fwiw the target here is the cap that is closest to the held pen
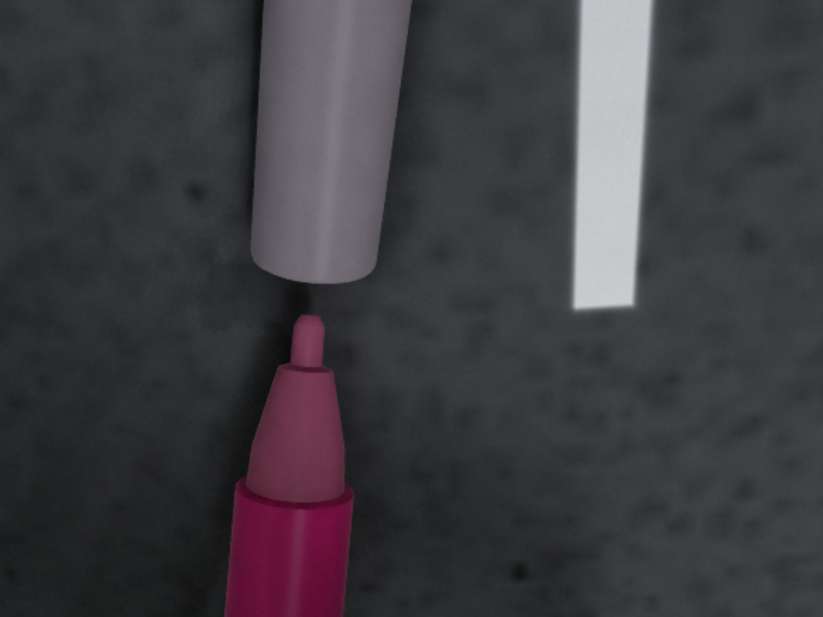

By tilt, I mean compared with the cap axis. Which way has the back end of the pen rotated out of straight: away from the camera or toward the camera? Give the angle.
Toward the camera, 23°

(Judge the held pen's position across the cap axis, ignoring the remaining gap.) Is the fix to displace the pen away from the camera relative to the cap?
Yes
